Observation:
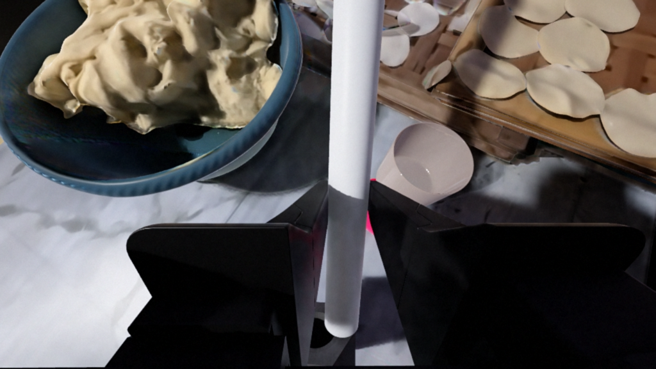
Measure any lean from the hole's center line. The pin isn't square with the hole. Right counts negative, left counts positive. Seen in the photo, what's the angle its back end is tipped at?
-3°

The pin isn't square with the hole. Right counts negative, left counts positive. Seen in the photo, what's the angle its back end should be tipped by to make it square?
3°

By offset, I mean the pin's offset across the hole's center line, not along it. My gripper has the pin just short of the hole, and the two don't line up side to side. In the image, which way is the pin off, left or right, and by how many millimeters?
Right, 15 mm

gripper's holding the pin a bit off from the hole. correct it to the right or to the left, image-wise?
to the left

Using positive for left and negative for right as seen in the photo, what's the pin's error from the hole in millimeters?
-15 mm

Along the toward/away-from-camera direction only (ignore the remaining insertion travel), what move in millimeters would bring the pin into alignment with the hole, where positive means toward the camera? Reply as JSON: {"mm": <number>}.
{"mm": 2}
